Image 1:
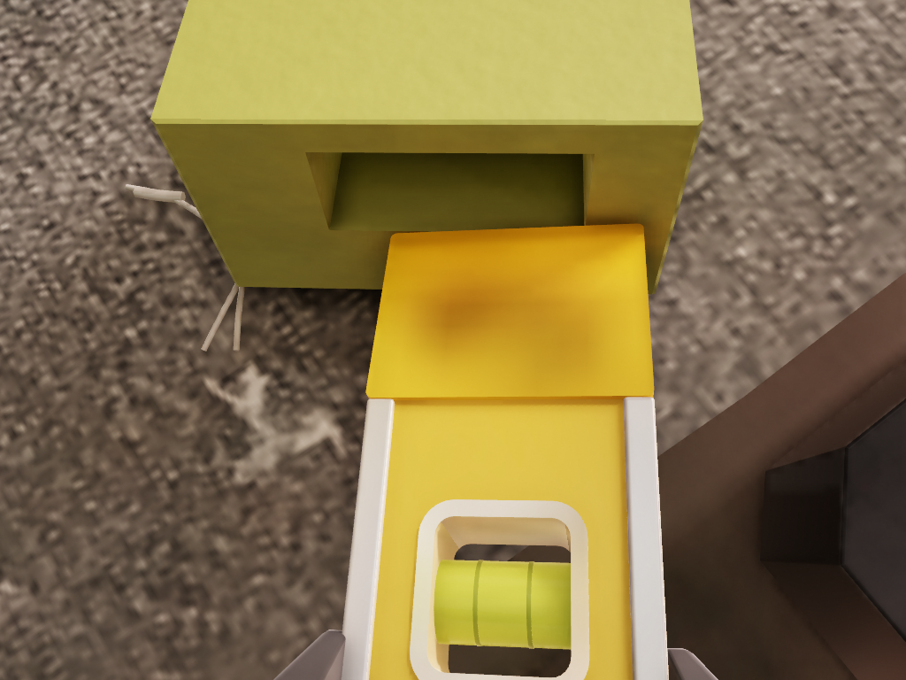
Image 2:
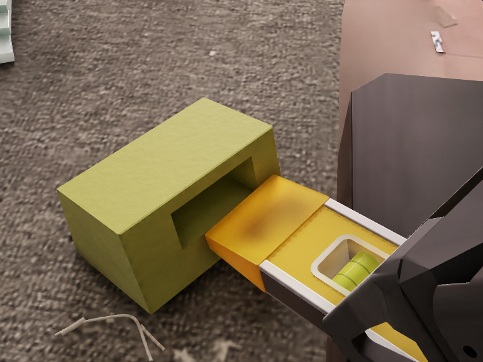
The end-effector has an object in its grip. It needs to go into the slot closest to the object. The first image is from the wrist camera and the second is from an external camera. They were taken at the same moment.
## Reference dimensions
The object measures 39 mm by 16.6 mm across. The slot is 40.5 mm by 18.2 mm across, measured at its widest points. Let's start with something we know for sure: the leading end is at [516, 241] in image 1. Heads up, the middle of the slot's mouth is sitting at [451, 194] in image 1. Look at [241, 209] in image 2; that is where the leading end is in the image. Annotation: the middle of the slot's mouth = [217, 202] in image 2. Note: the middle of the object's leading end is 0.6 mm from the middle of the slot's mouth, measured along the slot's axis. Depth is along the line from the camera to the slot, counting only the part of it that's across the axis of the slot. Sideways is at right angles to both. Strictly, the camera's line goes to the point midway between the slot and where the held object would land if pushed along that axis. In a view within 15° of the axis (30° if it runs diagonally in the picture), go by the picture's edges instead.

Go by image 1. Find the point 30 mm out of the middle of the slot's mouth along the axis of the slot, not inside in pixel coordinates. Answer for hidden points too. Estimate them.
[437, 374]
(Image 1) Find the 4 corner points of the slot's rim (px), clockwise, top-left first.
[305, 152], [594, 153], [584, 233], [329, 230]
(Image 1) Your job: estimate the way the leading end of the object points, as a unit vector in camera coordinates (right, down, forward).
[0.06, -0.90, 0.44]
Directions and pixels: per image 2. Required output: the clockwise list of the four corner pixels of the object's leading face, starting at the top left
[203, 234], [273, 173], [276, 187], [208, 247]
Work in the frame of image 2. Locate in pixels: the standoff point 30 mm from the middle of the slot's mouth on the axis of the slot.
[274, 234]
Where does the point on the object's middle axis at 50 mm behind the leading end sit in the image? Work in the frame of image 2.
[341, 271]
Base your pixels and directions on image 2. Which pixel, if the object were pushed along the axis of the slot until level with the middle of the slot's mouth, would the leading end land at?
[240, 209]
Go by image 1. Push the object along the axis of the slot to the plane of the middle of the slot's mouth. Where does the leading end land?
[516, 238]
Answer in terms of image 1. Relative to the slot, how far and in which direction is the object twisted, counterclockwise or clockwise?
It's twisted 5° counterclockwise.
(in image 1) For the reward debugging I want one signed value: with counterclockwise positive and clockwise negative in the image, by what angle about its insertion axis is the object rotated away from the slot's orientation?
5°
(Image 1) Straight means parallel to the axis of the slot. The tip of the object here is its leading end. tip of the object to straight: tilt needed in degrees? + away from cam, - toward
+3°
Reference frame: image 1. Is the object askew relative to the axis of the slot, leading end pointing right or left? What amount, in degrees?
0°
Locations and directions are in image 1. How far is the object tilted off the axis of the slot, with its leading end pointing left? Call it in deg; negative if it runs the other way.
0
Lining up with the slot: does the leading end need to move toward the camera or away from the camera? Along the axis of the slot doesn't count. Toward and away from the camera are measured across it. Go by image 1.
Toward
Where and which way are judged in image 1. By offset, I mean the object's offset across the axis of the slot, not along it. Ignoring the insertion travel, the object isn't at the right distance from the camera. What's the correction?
Bring it closer to the camera.
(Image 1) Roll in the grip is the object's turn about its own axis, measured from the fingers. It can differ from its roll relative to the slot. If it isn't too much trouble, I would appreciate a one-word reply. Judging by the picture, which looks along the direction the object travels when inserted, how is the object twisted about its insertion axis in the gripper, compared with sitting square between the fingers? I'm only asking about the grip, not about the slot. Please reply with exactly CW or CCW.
CCW
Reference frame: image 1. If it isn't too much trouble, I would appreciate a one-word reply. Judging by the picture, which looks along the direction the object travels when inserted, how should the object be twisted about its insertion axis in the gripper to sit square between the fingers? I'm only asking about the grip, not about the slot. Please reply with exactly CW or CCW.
CW
